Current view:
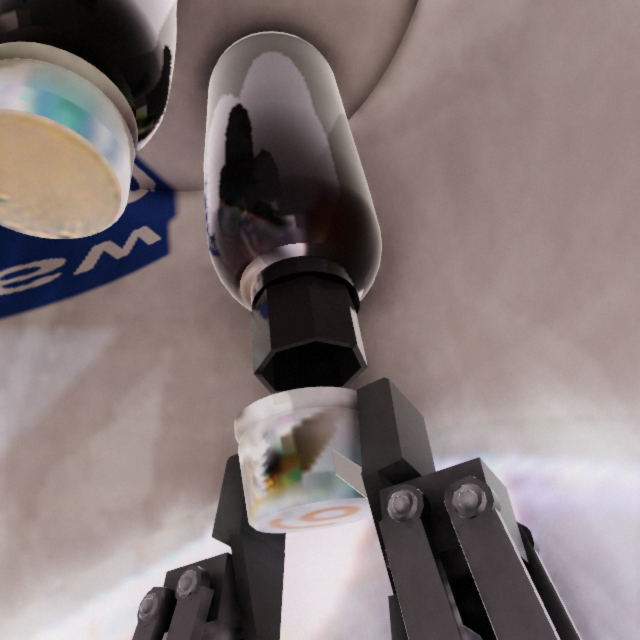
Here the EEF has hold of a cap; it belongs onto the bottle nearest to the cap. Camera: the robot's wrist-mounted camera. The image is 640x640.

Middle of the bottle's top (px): (311, 370)
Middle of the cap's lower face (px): (305, 417)
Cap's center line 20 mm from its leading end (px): (321, 511)
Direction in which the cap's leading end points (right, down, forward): [-0.17, -0.83, 0.54]
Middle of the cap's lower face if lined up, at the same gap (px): (316, 411)
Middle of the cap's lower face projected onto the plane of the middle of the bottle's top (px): (300, 376)

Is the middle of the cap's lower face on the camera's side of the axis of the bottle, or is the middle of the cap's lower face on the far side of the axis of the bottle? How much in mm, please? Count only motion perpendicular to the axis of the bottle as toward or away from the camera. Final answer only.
Far side, 2 mm

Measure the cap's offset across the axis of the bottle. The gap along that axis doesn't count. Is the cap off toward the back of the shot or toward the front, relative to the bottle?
Toward the back

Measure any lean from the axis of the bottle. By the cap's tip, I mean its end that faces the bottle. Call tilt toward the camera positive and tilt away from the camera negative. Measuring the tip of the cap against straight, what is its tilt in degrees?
+4°

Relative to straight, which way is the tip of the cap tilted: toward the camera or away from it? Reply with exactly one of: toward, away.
toward
